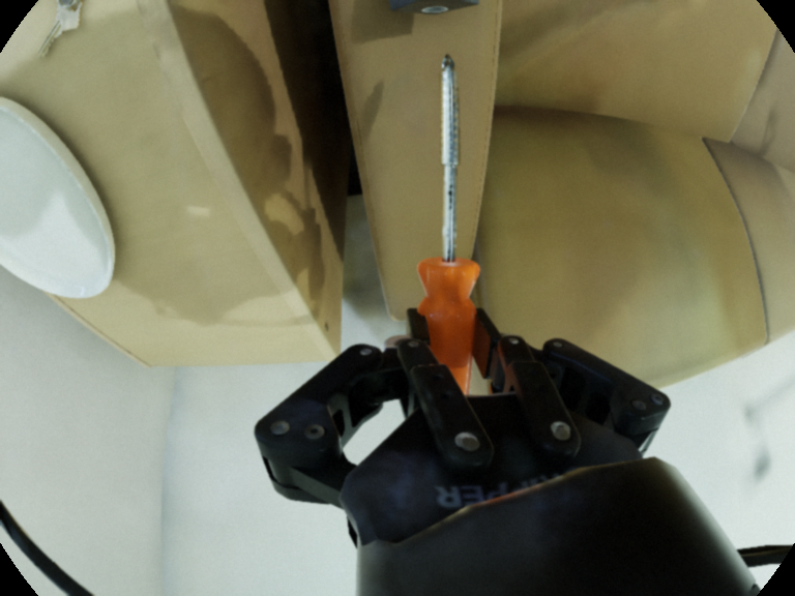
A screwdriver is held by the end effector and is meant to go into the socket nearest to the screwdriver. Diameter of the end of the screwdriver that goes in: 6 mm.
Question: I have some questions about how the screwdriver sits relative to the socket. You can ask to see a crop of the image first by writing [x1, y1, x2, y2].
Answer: [370, 0, 520, 150]
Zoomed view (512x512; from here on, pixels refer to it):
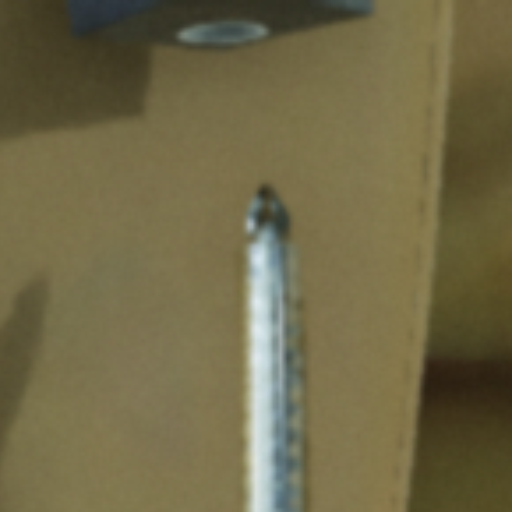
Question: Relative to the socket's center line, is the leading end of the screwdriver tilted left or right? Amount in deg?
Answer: Right, 3 degrees
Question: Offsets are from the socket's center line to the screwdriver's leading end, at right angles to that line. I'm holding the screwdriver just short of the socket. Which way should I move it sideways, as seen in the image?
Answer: Left.
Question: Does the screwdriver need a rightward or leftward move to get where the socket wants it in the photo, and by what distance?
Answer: Leftward, 3.8 mm
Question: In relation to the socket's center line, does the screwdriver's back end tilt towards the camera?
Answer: Yes
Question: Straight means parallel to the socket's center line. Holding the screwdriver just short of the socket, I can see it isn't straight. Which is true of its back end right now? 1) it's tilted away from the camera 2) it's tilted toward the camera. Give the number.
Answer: 2
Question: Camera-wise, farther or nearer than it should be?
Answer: Nearer
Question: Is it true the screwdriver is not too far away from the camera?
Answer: Yes
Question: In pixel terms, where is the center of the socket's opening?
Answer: [223, 33]
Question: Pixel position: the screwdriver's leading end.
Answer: [266, 185]
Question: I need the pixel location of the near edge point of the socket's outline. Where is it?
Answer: [221, 25]
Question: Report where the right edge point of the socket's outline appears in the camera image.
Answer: [260, 30]
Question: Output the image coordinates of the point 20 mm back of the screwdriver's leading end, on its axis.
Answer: [271, 307]
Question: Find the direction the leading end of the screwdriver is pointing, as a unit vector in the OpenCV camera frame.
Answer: [-0.01, -0.96, -0.29]
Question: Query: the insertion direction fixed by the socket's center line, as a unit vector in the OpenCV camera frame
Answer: [-0.11, -0.80, -0.60]
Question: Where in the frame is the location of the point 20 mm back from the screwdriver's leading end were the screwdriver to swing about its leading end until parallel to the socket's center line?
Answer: [278, 314]
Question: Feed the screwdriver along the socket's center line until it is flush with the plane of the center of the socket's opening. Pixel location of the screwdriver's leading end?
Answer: [247, 19]
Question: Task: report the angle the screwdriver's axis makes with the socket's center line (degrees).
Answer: 21 degrees
